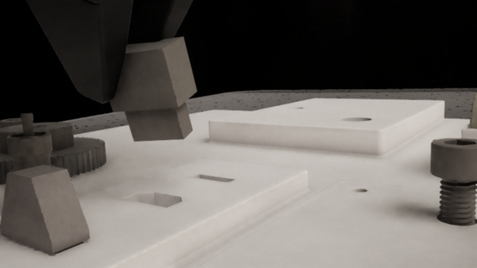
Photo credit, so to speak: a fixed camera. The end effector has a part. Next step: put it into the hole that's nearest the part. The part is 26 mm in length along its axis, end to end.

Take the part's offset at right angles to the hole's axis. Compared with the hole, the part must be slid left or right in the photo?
Left
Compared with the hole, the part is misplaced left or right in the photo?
Right
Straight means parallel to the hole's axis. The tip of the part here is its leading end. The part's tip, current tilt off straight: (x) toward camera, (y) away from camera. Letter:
y
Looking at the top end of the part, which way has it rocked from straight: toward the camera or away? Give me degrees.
Toward the camera, 12°
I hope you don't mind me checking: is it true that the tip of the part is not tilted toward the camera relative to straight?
Yes
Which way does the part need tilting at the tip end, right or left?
Left
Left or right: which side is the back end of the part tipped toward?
Left
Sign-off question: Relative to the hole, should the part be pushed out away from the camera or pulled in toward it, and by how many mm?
Out away from the camera, 4.5 mm
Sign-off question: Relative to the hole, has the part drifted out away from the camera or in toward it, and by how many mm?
In toward the camera, 4.5 mm
